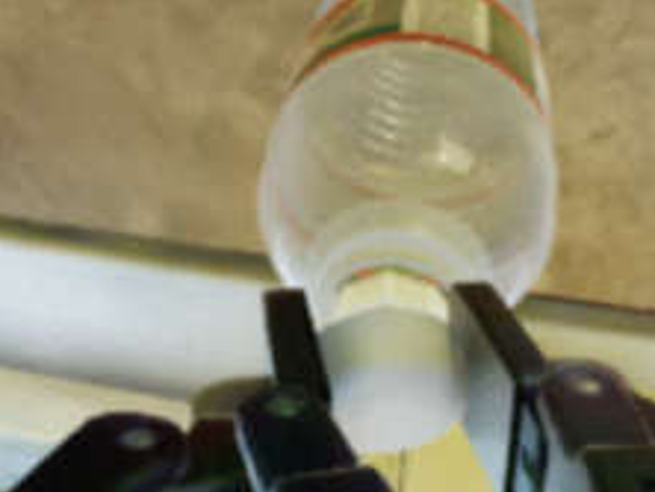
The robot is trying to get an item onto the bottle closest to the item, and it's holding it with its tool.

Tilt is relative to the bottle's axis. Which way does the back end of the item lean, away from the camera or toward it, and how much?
Away from the camera, 11 degrees.
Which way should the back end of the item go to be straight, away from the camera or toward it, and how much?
Toward the camera, 11 degrees.
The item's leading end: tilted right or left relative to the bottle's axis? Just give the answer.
Left
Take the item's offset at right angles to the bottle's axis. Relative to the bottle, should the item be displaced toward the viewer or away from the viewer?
Away from the viewer
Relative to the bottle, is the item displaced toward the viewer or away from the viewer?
Toward the viewer
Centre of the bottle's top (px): (389, 348)
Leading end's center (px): (379, 360)
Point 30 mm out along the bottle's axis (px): (371, 475)
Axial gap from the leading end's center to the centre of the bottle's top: 7.3 mm
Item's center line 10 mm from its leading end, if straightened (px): (373, 401)
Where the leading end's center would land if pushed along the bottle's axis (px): (383, 332)
